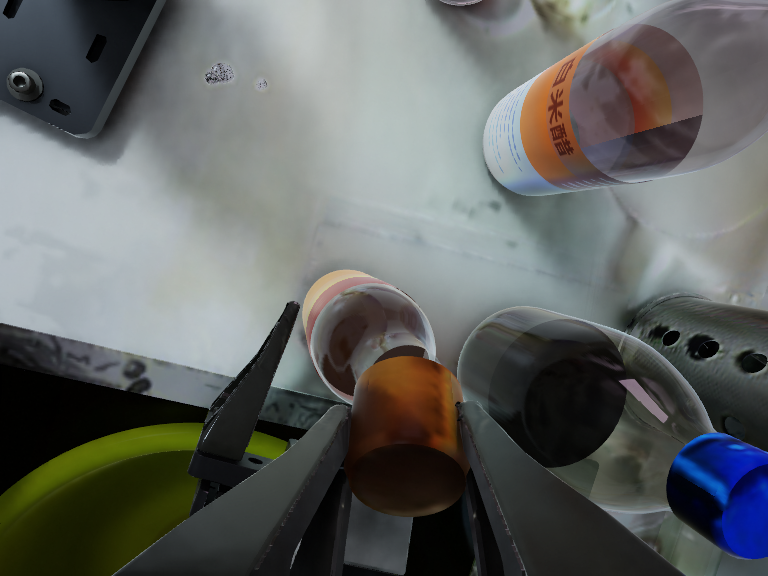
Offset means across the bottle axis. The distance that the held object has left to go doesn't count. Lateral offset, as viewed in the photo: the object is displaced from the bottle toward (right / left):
Left
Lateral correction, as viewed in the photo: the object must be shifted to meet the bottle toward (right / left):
Right
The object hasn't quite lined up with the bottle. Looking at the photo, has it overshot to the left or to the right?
It has overshot to the left.
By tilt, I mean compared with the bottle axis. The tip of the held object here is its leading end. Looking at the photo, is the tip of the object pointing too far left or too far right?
It's pointing too far right.
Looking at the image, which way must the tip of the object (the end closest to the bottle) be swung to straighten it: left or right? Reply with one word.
left
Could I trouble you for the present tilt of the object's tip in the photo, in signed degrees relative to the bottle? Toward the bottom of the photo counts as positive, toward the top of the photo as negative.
-27°
